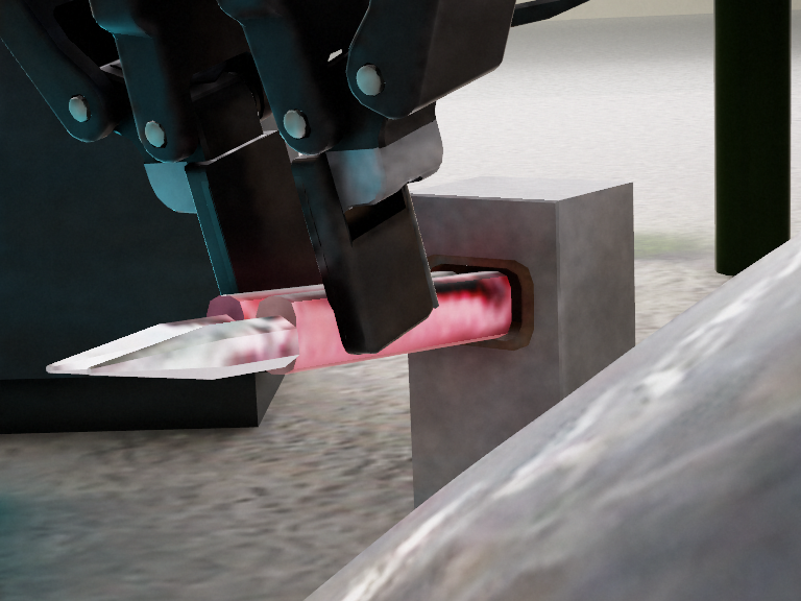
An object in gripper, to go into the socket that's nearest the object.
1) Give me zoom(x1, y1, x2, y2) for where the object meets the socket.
zoom(210, 211, 600, 601)
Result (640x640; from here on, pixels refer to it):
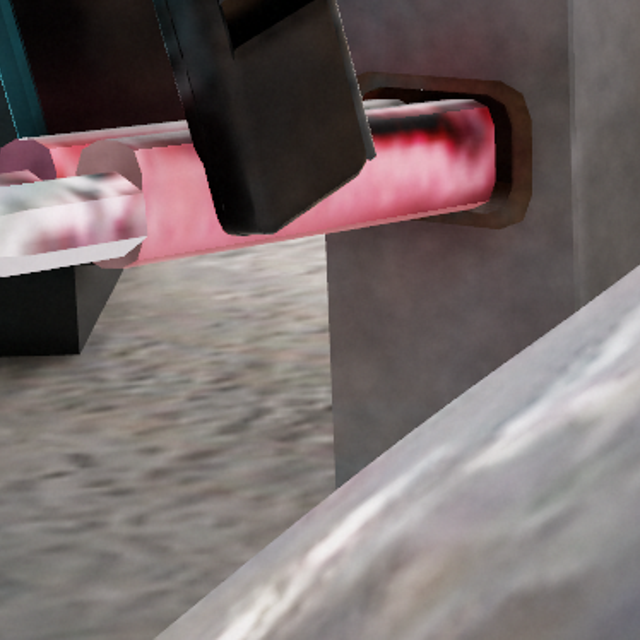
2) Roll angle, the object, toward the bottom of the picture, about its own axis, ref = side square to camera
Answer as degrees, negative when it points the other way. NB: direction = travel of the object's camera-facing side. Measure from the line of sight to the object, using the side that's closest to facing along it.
7
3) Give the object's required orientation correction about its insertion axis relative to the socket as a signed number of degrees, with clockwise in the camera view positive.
4°
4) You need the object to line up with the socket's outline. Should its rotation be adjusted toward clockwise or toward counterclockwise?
It should be adjusted toward clockwise.
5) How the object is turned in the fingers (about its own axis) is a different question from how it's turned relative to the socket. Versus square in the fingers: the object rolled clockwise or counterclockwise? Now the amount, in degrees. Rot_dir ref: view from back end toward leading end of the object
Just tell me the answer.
0 degrees
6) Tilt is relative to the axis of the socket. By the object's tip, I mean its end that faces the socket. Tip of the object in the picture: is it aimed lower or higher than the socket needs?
lower
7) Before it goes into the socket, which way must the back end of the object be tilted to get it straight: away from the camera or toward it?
The back end must be tilted 2° toward the camera.
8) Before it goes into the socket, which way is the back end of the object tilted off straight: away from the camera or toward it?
The back end is tilted 2° away from the camera.
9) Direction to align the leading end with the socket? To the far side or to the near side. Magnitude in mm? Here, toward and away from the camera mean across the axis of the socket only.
Far side, 0.2 mm
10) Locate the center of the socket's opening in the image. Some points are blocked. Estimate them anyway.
[433, 149]
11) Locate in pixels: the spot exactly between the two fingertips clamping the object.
[207, 198]
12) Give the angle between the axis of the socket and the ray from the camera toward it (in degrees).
35 degrees
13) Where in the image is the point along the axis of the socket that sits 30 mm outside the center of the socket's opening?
[292, 194]
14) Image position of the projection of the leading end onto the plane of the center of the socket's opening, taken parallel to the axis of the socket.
[435, 150]
